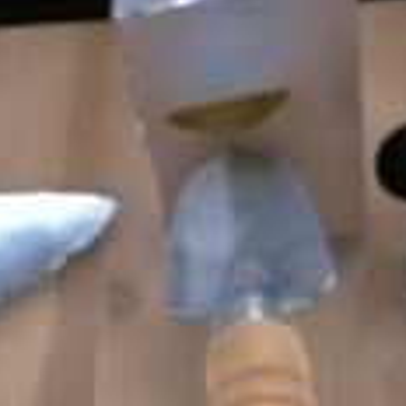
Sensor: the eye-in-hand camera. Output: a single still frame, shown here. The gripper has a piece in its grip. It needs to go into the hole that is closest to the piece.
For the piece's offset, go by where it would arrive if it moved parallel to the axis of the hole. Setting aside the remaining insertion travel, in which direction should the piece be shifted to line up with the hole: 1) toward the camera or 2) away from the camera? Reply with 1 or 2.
1

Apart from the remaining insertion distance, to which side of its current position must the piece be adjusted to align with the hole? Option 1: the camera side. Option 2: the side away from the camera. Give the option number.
1

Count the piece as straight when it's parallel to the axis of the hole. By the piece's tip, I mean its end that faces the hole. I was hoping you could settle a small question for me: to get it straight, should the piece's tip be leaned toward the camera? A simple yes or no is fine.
Yes

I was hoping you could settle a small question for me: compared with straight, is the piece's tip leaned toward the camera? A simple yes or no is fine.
No
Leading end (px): (232, 145)
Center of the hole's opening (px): (229, 117)
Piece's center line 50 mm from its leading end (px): (244, 261)
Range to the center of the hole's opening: 23.0 cm
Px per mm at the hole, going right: 4.4
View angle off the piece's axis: 26 degrees
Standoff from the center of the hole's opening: 1.4 mm
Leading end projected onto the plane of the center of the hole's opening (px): (232, 142)
